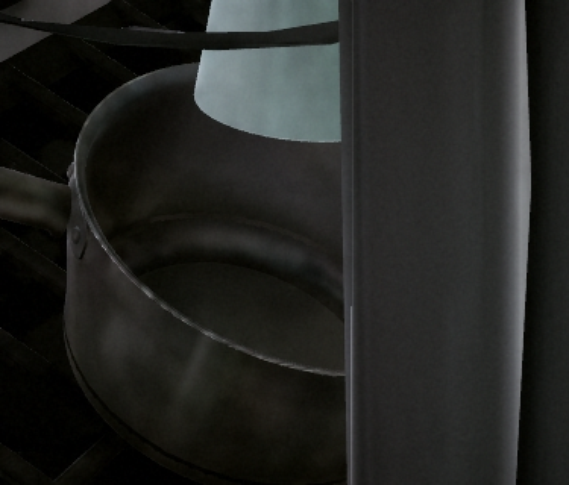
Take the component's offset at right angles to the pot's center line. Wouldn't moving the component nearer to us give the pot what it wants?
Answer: Yes
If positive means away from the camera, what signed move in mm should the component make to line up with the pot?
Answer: -27 mm
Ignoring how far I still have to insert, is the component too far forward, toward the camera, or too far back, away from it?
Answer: It's too far back.
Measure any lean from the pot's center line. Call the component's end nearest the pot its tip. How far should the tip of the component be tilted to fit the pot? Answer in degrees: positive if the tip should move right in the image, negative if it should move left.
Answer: -15.6°
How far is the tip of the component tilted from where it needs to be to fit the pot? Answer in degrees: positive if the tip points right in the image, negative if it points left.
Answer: +15.6°
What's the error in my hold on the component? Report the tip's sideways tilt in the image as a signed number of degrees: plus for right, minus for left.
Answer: 15.6°
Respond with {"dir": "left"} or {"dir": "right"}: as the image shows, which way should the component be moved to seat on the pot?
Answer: {"dir": "right"}
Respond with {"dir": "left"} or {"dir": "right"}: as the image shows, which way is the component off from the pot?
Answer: {"dir": "left"}
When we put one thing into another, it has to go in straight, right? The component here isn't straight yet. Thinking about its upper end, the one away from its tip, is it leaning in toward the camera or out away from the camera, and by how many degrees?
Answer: Out away from the camera, 13.3 degrees.
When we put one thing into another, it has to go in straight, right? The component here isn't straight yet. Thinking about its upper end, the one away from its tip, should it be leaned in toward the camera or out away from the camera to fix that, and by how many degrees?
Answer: In toward the camera, 13.3 degrees.
